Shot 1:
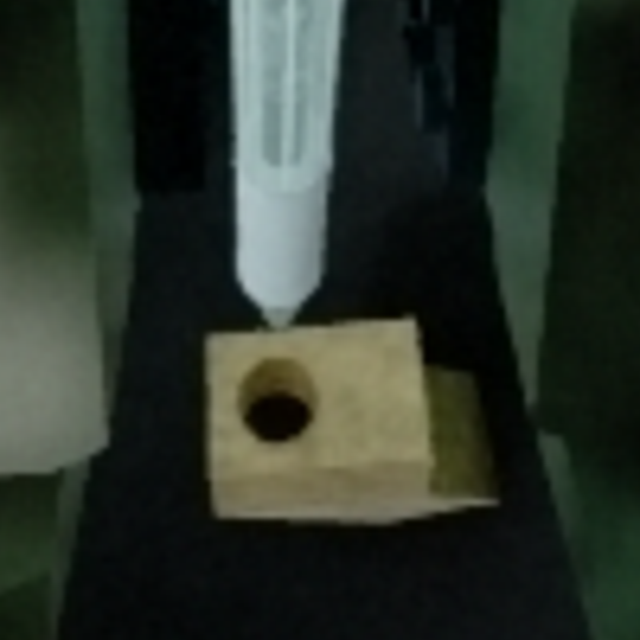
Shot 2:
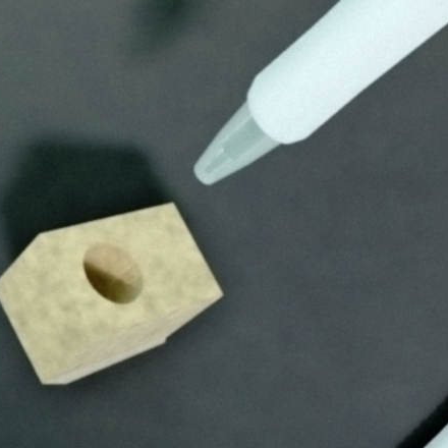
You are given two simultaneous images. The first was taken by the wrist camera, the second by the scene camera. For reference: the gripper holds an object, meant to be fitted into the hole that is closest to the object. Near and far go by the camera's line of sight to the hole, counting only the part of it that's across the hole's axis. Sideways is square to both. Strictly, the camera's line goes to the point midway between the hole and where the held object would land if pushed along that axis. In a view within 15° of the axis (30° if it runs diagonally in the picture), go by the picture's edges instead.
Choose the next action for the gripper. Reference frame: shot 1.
Shift the object 2.4 mm nearer to the camera. Then push it straight in.
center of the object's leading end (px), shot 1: (279, 313)
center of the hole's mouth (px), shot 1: (277, 398)
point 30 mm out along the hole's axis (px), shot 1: (275, 331)
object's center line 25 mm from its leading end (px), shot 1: (280, 247)
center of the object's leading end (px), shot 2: (204, 173)
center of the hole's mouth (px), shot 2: (113, 272)
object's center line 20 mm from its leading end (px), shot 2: (287, 101)
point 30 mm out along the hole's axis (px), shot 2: (206, 187)
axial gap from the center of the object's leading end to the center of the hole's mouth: 30.5 mm
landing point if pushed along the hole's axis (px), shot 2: (110, 261)
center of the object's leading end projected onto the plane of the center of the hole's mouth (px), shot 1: (281, 383)
